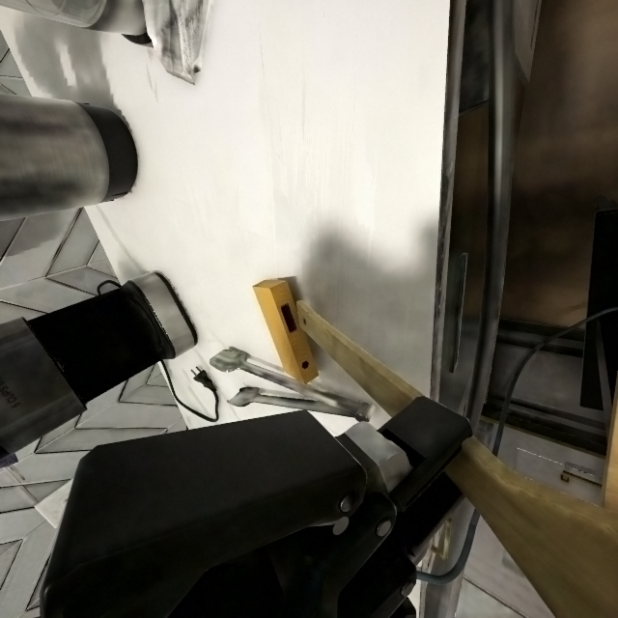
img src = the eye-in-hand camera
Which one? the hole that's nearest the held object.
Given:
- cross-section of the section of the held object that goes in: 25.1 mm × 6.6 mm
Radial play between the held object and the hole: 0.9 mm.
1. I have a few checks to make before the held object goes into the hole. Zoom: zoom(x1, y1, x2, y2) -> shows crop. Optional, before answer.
zoom(250, 250, 380, 380)
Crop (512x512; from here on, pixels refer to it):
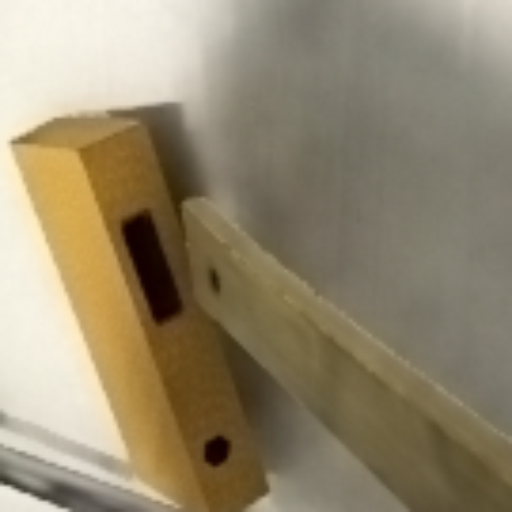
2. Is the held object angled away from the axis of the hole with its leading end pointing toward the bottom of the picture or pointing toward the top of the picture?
Up
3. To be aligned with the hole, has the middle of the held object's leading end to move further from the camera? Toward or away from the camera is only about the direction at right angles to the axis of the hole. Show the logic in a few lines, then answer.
Leading end at (199, 248), hole at (152, 268)
Gap along the axis ≈ 12.5 mm
Pushed straight in, it lands at (173, 242)
Its miss has a component of 13.4 px further from the camera
Scale that way ≈ 3.54 px/mm
Offset = 13.4 / 3.54 = 3.8 mm
So: No
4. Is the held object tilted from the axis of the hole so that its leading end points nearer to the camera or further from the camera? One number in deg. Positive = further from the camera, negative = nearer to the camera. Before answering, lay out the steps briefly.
Leading end at (199, 248)
50 mm back along its center line: (277, 316)
If it were straight, that would be at (326, 280)
The difference has a component of 33.1 px nearer to the camera
At about 4.04 px/mm, that's 33.1 / 4.04 = 8.2 mm
Its back end leans asin(8.2 / 50) = 9° that way, so its leading end points further from the camera
So: 9
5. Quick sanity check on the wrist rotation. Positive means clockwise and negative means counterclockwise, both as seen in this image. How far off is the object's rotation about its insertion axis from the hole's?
9°
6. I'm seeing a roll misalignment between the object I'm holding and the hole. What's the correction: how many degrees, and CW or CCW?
9° CCW
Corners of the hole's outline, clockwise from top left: (120, 225), (149, 211), (183, 308), (155, 323)
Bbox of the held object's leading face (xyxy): [179, 195, 218, 300]
